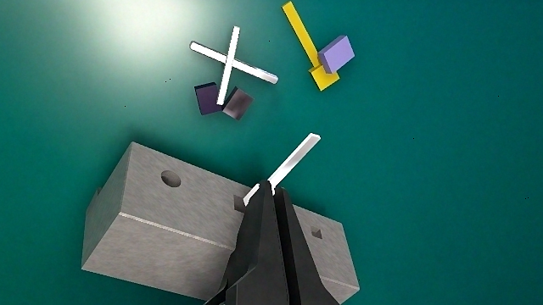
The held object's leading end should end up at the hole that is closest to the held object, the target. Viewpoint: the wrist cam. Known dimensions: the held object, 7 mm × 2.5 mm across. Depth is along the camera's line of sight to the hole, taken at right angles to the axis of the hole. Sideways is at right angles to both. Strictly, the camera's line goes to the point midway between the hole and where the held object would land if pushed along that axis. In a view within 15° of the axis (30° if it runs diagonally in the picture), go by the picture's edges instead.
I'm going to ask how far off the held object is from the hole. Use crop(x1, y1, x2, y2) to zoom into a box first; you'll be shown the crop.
crop(210, 110, 350, 250)
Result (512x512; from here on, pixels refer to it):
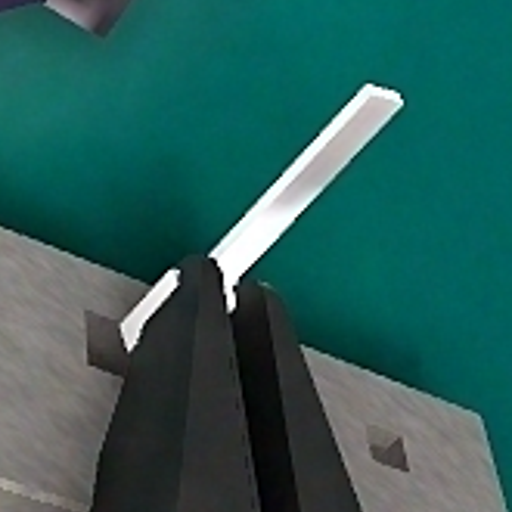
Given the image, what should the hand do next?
Roll the held object 13.9° clockwise, as seen from its tail end. Then guide it straight in.
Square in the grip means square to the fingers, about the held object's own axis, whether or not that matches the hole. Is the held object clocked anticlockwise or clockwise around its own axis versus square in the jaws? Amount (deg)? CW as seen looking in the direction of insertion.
anticlockwise, 13.0°
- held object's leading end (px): x=160, y=344
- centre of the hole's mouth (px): x=143, y=357
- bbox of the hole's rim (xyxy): [84, 308, 201, 406]
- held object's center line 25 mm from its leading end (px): x=362, y=130
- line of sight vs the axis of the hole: 52.6°
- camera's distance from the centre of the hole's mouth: 13.2 cm
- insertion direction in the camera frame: [-0.56, 0.65, 0.51]
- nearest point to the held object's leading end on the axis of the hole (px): x=156, y=343
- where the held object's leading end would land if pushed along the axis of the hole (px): x=147, y=359
